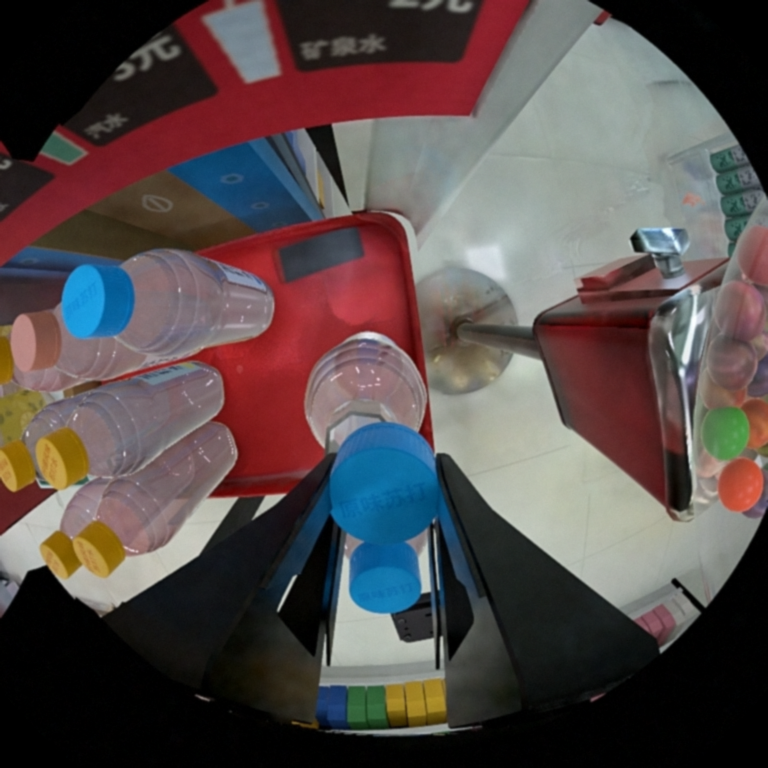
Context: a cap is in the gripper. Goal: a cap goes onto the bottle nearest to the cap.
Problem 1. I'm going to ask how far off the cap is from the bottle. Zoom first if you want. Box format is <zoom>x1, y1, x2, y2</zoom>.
<zoom>290, 330, 520, 560</zoom>
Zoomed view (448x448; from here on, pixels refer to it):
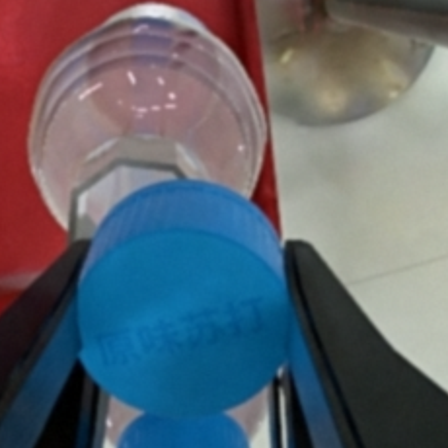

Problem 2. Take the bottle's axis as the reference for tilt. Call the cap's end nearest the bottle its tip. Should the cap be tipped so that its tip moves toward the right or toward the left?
Its tip should move toward the left.

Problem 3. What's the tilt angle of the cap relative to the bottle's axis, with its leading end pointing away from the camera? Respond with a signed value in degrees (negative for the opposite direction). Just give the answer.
1

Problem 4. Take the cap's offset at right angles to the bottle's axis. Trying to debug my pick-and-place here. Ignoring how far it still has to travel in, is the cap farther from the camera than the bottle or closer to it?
Farther

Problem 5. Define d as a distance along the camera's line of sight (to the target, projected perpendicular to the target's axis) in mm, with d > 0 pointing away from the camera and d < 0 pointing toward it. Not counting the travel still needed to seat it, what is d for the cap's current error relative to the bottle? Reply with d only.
4.3

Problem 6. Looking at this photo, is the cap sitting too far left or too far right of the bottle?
It's sitting too far right.

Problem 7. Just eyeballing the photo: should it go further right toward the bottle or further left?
It should go further left.

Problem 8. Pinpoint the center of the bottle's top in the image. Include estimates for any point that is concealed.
[138, 228]

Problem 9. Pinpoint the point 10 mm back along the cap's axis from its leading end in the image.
[183, 301]

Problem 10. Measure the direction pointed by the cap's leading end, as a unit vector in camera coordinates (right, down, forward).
[0.03, -0.18, 0.98]

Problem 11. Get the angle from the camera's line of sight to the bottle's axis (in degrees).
22

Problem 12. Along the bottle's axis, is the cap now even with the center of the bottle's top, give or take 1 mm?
no

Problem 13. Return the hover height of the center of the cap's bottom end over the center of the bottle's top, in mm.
8.3

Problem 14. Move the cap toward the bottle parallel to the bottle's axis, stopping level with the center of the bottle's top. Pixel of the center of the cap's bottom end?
[183, 251]
